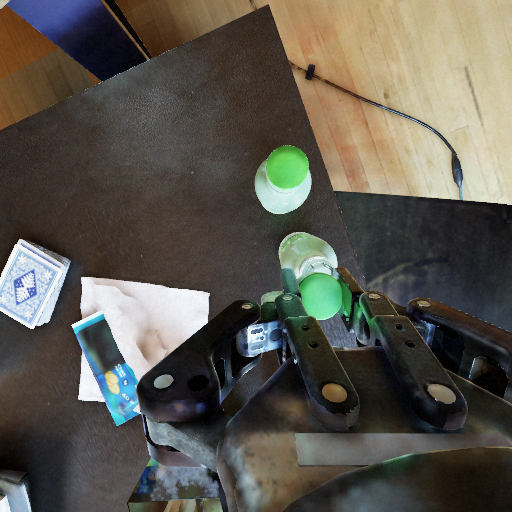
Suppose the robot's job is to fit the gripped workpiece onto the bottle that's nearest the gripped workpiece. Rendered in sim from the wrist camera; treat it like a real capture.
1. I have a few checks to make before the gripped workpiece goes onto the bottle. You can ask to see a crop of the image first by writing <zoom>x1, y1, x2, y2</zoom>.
<zoom>250, 230, 370, 350</zoom>
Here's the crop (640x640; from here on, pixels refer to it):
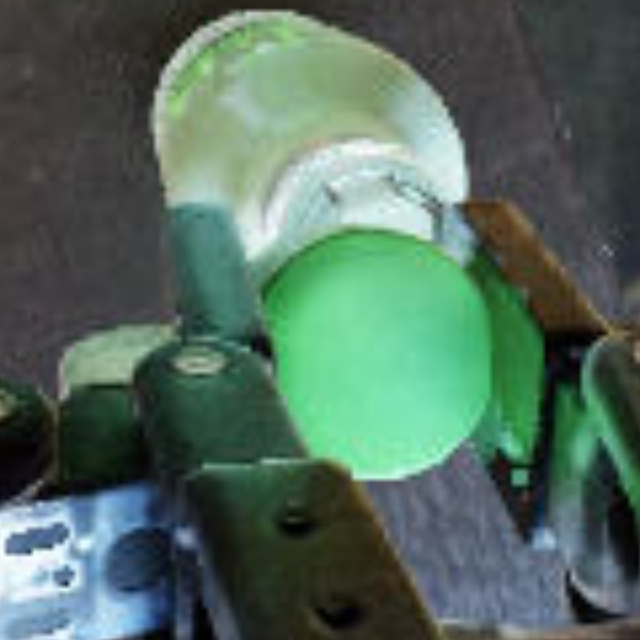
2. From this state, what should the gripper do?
Tilt the gripped workpiece's rear end 3 degrees left and 9 degrees down in the image, pivoting on its leading end. Shift the gripped workpiece 7 mm right and 5 mm up in the image. Then guide it straight on.
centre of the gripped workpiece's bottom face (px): [337, 336]
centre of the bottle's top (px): [389, 271]
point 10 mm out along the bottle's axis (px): [405, 290]
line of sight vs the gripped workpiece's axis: 12 degrees
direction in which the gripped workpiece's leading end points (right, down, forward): [0.01, 0.04, 1.00]
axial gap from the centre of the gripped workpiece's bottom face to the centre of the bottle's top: 10 mm
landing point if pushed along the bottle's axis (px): [325, 314]
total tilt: 10 degrees
